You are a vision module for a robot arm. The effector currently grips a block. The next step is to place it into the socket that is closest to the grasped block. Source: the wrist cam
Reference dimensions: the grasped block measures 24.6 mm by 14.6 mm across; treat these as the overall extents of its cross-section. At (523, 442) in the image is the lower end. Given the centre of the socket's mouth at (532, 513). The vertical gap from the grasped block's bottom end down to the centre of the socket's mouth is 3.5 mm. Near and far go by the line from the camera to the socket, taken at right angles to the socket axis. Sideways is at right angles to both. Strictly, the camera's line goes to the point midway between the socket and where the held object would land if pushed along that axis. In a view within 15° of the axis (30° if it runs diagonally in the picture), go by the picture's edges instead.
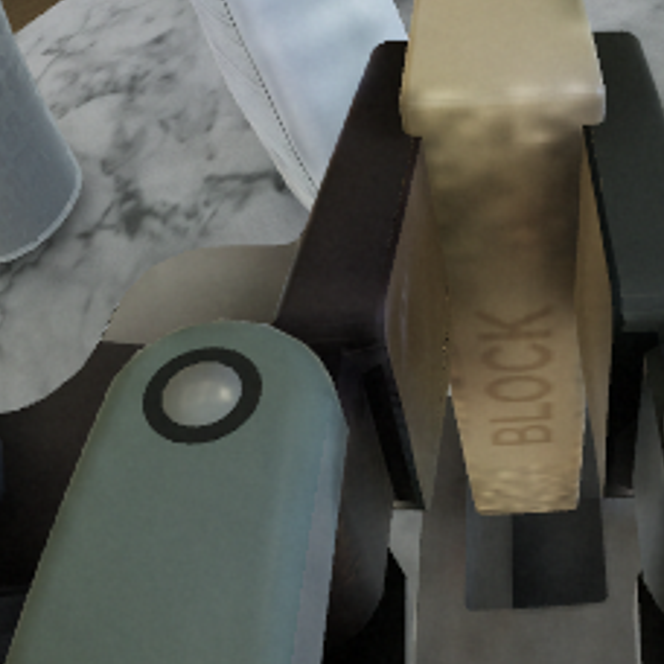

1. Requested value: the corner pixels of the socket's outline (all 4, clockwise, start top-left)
(467, 431), (593, 419), (608, 602), (464, 610)
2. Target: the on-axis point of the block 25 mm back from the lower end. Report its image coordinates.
(517, 355)
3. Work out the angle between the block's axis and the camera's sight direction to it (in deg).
26.9
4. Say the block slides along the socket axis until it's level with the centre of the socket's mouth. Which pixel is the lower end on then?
(527, 451)
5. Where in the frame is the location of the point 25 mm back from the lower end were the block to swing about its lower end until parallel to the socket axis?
(487, 362)
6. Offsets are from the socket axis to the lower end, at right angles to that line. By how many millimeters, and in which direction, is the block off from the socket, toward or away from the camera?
10 mm away from the camera
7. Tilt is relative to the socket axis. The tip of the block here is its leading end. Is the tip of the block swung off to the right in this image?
No.
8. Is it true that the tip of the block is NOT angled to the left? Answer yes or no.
no
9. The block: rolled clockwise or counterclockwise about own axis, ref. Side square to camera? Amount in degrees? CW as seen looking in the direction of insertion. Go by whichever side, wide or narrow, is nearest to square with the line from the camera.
0.3 degrees clockwise
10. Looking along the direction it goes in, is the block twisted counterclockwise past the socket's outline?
Yes.
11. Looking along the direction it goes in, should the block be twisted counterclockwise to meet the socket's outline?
No.
